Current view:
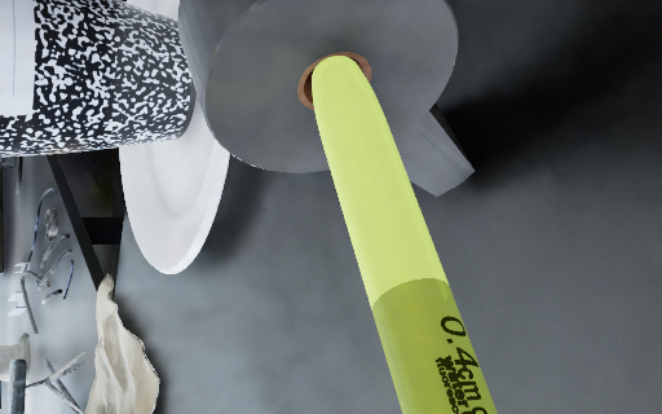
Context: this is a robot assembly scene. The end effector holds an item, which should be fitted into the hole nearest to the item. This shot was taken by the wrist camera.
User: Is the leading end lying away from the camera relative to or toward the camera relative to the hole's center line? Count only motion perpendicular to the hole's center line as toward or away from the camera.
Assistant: Toward
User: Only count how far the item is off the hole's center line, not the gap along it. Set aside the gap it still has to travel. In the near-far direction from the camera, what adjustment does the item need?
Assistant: Move it farther from the camera.
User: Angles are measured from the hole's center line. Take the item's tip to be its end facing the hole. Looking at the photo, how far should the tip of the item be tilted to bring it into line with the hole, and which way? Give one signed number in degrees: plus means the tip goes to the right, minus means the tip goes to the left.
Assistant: -4.8°
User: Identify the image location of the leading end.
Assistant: (333,71)
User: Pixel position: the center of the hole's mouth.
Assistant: (334,82)
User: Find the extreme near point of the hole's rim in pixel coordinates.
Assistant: (324,61)
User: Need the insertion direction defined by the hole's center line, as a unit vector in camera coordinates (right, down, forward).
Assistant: [-0.31, -0.75, 0.58]
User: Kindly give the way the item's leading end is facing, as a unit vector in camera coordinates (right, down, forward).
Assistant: [-0.23, -0.79, 0.57]
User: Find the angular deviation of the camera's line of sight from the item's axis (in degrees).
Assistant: 45.7°
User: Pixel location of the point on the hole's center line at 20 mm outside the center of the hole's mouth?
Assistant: (368,153)
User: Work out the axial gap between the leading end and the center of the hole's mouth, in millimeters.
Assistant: 4.7 mm
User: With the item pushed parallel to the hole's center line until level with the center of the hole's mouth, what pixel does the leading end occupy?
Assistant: (326,55)
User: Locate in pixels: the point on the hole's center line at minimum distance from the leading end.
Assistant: (342,98)
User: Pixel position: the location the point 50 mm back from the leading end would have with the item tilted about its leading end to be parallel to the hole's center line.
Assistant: (434,284)
